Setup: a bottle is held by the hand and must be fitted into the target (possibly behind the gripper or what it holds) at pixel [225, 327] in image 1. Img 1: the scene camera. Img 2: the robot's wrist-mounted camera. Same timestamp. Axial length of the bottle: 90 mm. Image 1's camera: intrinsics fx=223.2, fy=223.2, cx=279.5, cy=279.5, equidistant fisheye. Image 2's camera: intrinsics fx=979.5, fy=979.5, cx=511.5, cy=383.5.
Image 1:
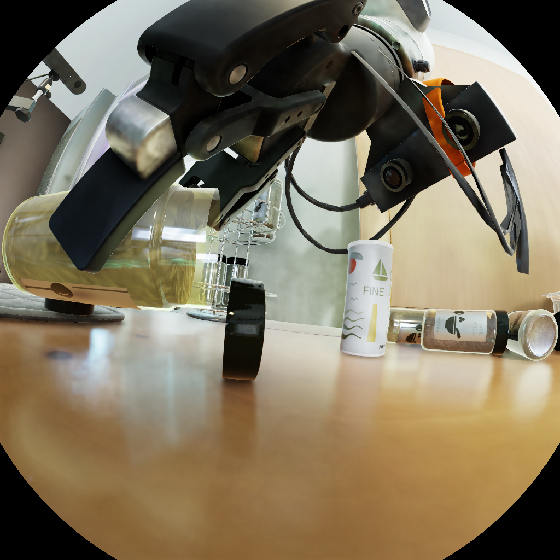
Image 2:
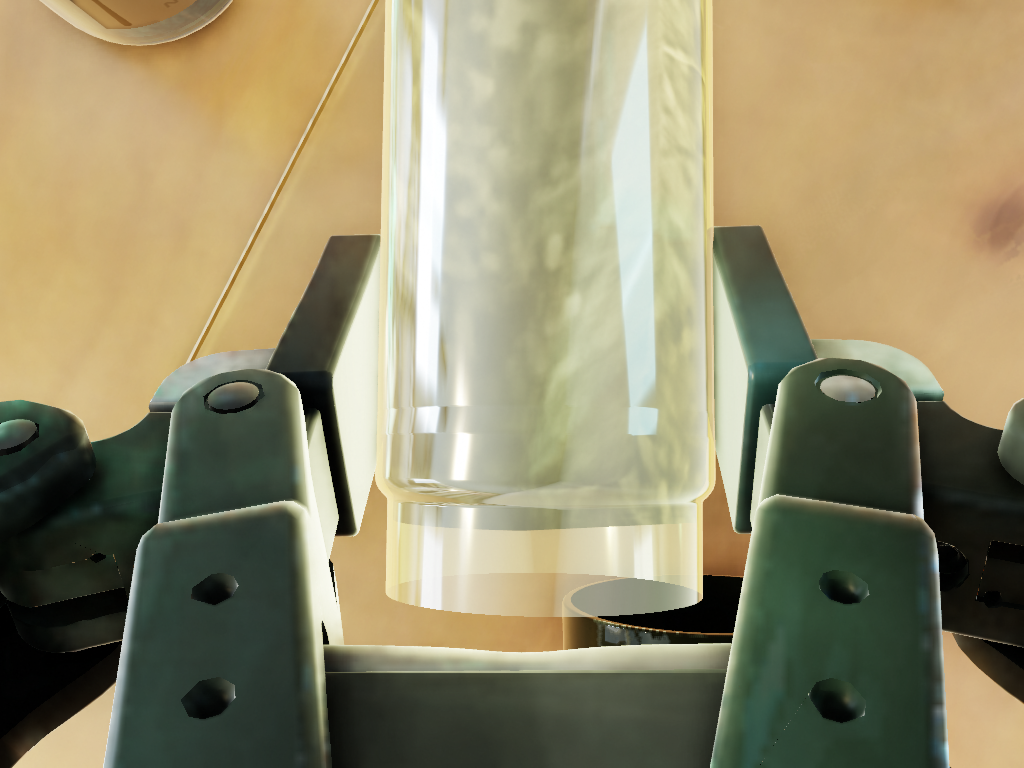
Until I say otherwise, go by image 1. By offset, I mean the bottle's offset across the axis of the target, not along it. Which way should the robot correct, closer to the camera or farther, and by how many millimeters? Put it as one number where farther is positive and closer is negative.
+23.6 mm

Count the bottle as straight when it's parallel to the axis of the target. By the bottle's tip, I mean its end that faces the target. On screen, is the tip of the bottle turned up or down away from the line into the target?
up

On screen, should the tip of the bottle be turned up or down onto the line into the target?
down

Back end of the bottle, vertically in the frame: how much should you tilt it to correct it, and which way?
4°, up

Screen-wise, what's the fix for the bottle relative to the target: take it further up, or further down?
Take it further down on the screen.

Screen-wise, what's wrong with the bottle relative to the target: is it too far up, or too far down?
It's too far up on the screen.
